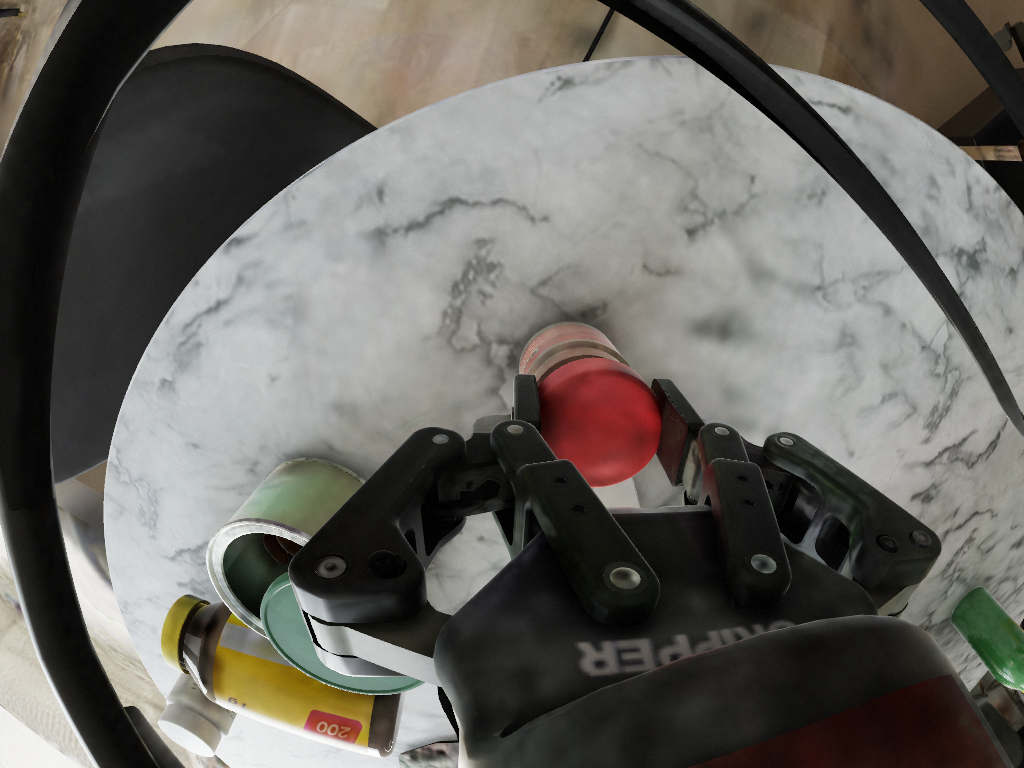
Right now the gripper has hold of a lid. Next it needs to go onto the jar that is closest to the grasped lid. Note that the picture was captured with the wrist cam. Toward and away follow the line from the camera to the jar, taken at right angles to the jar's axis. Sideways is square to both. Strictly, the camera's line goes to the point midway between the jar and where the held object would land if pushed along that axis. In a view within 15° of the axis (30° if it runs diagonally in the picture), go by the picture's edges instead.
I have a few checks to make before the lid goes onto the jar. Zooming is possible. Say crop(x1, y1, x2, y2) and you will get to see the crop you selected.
crop(450, 320, 650, 520)
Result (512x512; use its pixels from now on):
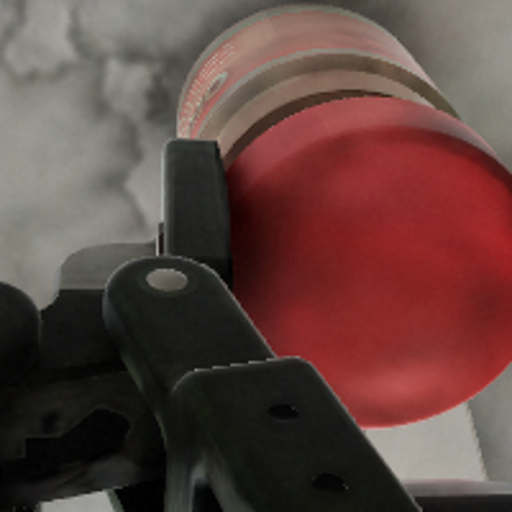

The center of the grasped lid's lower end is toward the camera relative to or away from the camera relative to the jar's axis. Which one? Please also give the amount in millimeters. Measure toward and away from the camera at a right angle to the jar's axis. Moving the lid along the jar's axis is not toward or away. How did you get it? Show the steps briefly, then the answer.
Leading end at [364, 249], jar at [348, 225]
Gap along the axis ≈ 10.5 mm
Pushed straight on, it lands at [354, 220]
Its miss has a component of 3.6 px toward the camera
Scale that way ≈ 6.46 px/mm
Offset = 3.6 / 6.46 = 0.6 mm
Answer: Toward, 0.6 mm

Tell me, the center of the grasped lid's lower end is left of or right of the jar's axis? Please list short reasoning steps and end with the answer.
Leading end at [364, 249], jar at [348, 225]
Gap along the axis ≈ 10.5 mm
Pushed straight on, it lands at [354, 220]
Its miss has a component of 7.2 px right
Scale that way ≈ 7.03 px/mm
Offset = 7.2 / 7.03 = 1.0 mm
Answer: Right

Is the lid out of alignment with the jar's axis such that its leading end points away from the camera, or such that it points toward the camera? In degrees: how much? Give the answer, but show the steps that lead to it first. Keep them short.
If it were straight, the lid would be seen about 25° from end-on
It's seen about 29° from end-on
Its tail end leans 29 - 25 = 4° away from the camera, so its leading end points toward the camera
Answer: Toward, 4°
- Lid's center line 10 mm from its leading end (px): [378, 284]
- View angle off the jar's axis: 24°
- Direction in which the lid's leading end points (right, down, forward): [-0.03, -0.39, 0.92]
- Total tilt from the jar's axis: 4°
